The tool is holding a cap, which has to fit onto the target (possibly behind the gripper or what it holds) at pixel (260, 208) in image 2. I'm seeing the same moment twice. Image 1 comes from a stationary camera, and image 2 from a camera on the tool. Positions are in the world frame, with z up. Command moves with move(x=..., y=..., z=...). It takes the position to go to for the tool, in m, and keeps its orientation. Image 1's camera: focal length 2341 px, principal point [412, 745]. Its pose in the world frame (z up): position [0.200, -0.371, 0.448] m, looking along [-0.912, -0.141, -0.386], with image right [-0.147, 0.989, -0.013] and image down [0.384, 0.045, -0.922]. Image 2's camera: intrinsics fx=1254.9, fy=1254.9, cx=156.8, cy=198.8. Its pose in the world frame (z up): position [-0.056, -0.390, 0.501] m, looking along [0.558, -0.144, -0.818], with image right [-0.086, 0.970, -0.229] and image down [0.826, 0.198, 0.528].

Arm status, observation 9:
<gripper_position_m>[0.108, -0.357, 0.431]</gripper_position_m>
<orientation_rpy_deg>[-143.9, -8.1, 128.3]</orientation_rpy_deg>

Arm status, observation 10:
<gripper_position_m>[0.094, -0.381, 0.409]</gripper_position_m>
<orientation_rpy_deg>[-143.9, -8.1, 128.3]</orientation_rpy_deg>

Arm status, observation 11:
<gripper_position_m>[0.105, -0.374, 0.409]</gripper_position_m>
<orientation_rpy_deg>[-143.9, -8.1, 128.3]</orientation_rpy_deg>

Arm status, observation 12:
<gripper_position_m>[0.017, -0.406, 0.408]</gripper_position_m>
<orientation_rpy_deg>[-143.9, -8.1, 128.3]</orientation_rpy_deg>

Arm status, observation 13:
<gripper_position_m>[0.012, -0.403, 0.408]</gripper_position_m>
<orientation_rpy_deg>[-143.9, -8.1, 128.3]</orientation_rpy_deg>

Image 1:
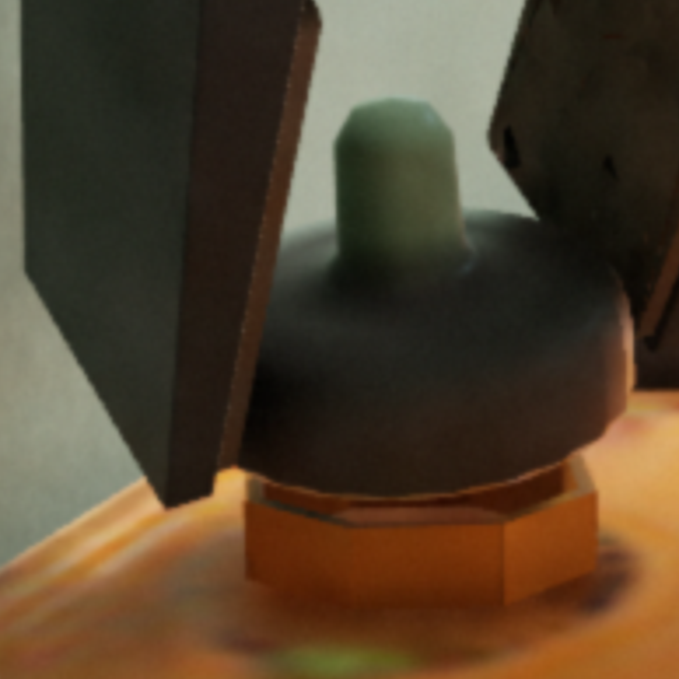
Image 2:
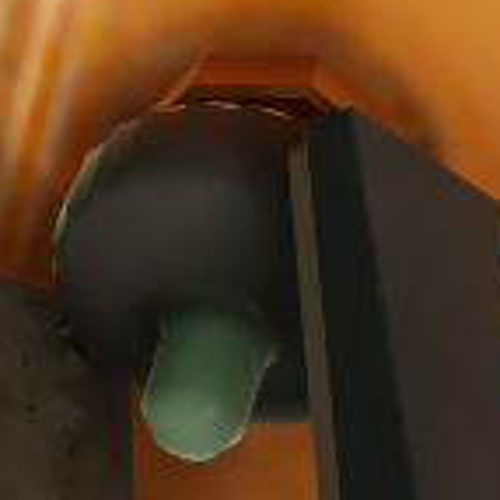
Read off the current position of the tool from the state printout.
[0.012, -0.403, 0.408]
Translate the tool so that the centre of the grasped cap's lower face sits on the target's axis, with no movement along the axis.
move(x=0.012, y=-0.403, z=0.408)
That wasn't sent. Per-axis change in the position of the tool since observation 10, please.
[-0.082, -0.022, -0.001]
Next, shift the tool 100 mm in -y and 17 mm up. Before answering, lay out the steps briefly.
Now at [0.012, -0.403, 0.408]
Move by [0.000, -0.100, 0.017]
x: 0.012 + 0.000 = 0.012
y: -0.403 - 0.100 = -0.503
z: 0.408 + 0.017 = 0.425
=> move(x=0.012, y=-0.503, z=0.425)
